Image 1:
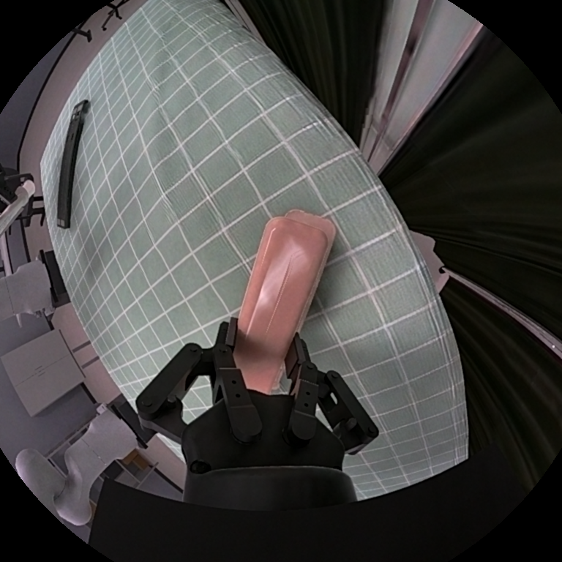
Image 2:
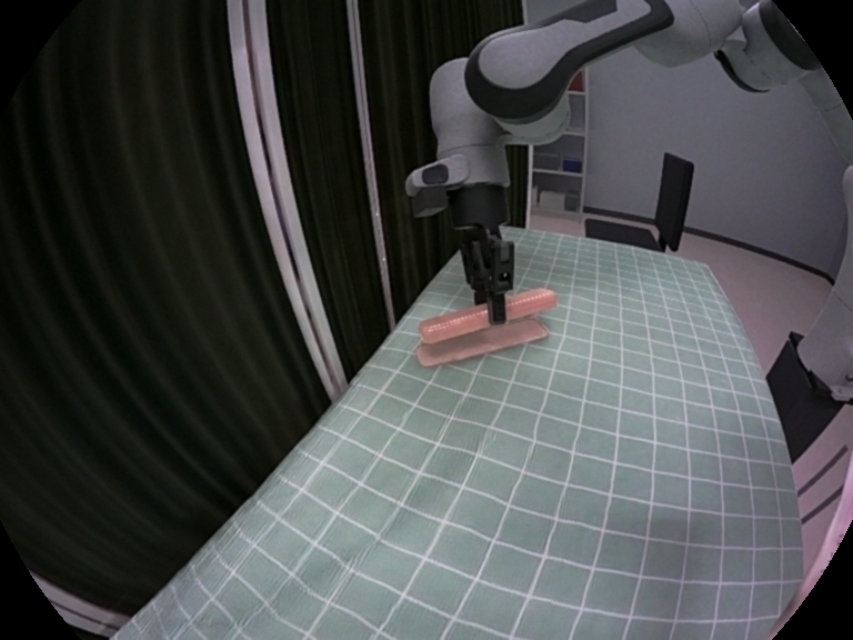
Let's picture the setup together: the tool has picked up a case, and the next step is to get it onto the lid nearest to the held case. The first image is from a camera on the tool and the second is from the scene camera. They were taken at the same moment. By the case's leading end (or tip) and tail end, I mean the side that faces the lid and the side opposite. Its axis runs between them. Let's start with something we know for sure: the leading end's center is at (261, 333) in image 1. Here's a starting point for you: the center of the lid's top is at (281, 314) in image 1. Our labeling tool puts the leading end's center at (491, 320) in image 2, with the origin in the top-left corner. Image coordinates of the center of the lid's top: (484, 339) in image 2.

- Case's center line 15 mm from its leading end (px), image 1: (262, 343)
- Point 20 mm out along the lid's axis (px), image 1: (275, 323)
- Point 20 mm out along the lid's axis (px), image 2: (485, 327)
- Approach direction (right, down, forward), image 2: [0.08, 0.81, 0.58]
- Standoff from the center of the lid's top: 34.9 mm
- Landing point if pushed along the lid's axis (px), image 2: (490, 340)
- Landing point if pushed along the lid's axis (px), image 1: (273, 317)
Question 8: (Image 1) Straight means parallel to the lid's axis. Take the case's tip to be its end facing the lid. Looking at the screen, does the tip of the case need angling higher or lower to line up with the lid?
Lower
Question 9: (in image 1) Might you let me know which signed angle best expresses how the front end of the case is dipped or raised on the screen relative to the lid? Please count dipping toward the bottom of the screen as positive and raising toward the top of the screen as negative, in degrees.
-3°
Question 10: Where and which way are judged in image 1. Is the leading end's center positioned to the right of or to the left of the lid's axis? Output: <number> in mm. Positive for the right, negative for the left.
-8.1
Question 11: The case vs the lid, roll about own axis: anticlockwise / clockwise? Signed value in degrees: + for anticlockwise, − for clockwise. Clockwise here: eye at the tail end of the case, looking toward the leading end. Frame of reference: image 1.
-1
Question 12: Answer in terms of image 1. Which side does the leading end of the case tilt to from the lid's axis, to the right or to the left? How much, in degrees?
Left, 22 degrees
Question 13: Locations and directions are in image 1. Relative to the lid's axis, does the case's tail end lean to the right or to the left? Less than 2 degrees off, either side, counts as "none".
Right
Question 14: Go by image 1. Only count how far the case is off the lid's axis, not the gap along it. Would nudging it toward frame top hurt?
No
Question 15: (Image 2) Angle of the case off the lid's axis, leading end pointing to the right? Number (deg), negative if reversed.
13
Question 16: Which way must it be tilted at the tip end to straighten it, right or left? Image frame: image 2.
left
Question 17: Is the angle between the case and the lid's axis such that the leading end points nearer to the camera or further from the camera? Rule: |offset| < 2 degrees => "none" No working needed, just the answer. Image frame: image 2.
Nearer
